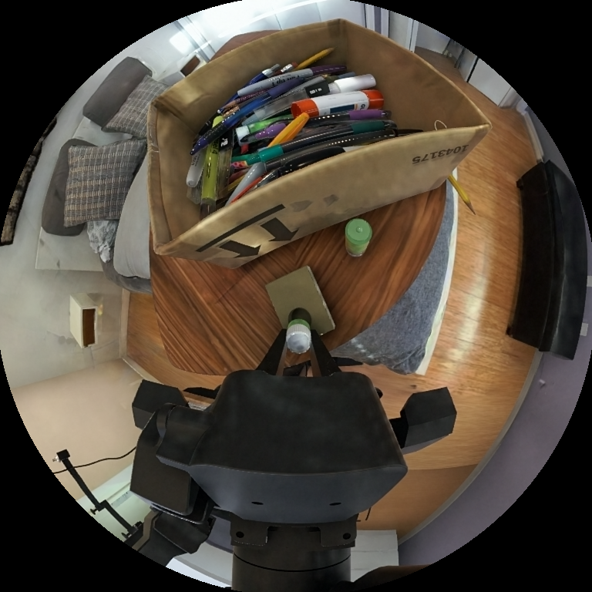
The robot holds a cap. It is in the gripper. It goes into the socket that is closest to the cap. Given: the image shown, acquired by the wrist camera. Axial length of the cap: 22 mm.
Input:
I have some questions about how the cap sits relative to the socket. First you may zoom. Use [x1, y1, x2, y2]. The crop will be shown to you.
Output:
[250, 280, 350, 380]
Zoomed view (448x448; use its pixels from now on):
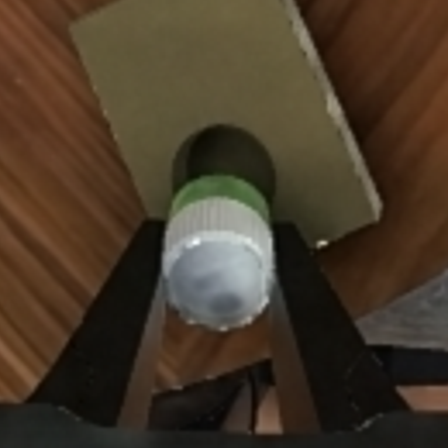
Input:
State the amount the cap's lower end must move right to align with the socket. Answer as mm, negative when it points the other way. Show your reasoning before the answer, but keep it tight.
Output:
Leading end at [219, 219], socket at [222, 179]
Gap along the axis ≈ 5.6 mm
Pushed straight in, it lands at [225, 213]
Its miss has a component of 2.7 px right
Scale that way ≈ 5.13 px/mm
Offset = 2.7 / 5.13 = 0.5 mm
Answer: -0.5
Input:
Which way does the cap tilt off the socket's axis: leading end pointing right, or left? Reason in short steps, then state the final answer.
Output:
Leading end at [219, 219]
20 mm back along its center line: [218, 282]
If it were straight, that would be at [195, 242]
The difference has a component of 21.4 px right
At about 5.89 px/mm, that's 21.4 / 5.89 = 3.6 mm
Its back end leans asin(3.6 / 20) = 10° that way, so its leading end points left
Answer: Left
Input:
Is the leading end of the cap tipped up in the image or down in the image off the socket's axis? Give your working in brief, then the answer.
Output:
Leading end at [219, 219]
20 mm back along its center line: [218, 282]
If it were straight, that would be at [195, 242]
The difference has a component of 40.5 px down in the image
At about 5.79 px/mm, that's 40.5 / 5.79 = 7.0 mm
Its back end leans asin(7.0 / 20) = 20° that way, so its leading end points up in the image
Answer: Up
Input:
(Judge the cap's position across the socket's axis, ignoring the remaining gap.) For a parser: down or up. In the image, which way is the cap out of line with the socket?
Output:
down
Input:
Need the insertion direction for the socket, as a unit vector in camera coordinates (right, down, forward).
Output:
[0.21, -0.04, 0.98]
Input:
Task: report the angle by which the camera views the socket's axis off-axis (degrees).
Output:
15
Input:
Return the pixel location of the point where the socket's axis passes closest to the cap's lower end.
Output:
[216, 184]
